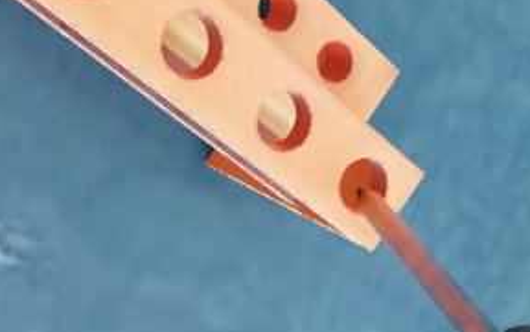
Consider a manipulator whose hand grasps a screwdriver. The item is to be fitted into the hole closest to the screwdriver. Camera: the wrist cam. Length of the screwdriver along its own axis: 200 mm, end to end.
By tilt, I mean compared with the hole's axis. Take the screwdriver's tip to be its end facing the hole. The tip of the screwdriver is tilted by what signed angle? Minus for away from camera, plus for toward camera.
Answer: -11°
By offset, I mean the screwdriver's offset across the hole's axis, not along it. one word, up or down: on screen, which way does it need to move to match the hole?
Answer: up
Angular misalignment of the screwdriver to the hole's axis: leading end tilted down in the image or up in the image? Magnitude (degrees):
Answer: Up, 10 degrees
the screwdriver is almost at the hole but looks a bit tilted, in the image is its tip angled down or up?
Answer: its tip is angled up.
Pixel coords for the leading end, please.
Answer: [360, 191]
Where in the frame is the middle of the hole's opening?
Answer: [364, 186]
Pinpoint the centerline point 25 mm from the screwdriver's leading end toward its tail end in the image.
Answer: [391, 228]
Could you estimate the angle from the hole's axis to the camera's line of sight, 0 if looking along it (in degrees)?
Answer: 32 degrees
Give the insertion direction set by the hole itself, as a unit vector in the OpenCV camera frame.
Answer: [-0.54, -0.35, 0.76]
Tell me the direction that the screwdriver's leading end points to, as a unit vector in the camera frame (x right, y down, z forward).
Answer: [-0.31, -0.45, 0.84]
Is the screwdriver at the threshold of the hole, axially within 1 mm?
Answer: Yes
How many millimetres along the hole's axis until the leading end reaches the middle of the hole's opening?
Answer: 0.8 mm
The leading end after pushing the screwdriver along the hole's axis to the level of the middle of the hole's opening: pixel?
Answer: [358, 191]
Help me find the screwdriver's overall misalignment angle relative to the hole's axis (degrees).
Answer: 15 degrees
